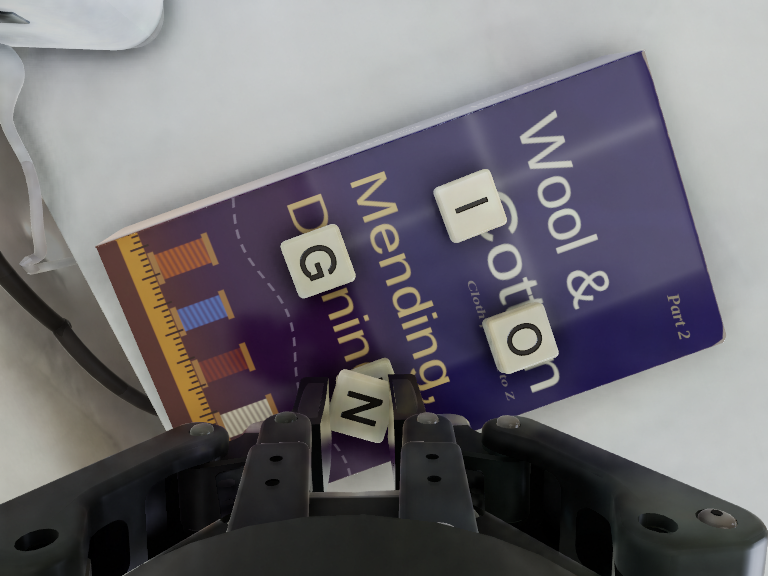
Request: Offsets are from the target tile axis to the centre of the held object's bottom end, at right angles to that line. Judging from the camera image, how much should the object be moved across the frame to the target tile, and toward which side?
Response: 3.3 mm toward the right
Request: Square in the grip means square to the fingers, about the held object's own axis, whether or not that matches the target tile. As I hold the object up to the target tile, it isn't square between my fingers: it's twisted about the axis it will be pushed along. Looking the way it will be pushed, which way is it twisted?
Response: Clockwise
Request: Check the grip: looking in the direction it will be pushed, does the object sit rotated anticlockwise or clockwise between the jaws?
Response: It sits rotated clockwise between the jaws.
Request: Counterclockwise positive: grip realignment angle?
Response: +18°
